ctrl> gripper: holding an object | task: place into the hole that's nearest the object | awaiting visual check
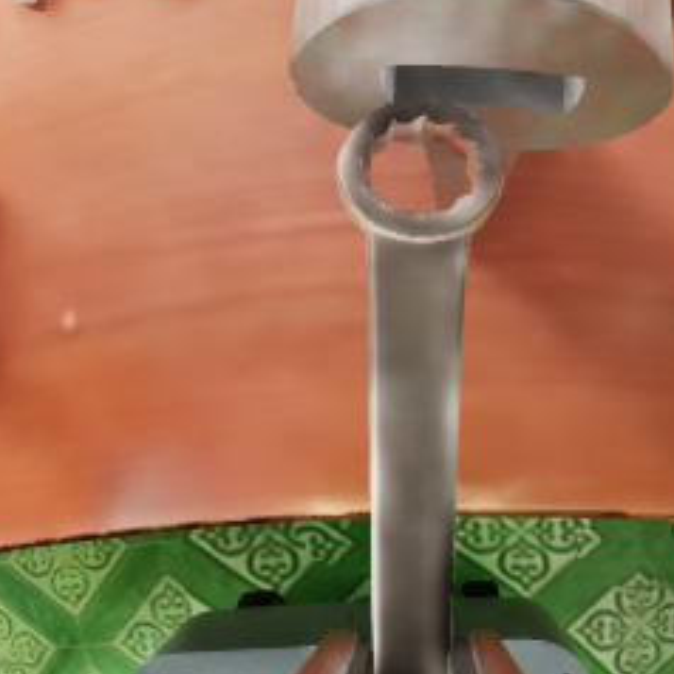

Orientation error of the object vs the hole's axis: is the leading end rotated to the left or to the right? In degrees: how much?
0°

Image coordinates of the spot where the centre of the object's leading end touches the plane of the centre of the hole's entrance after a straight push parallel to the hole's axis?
(422, 93)

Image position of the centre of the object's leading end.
(422, 106)

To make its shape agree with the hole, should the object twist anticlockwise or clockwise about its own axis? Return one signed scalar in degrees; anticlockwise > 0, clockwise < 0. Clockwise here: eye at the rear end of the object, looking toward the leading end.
5

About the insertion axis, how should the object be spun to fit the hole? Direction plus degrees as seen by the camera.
CCW 5°

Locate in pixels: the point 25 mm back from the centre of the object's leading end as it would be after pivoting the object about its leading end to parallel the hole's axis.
(415, 284)

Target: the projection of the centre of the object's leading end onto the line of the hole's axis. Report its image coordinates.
(481, 100)

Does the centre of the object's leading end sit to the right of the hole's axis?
no

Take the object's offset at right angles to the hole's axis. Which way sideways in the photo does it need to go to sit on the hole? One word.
right

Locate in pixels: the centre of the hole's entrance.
(481, 87)

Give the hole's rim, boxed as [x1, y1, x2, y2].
[377, 65, 589, 114]

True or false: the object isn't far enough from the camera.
False

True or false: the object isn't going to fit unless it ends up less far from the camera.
True
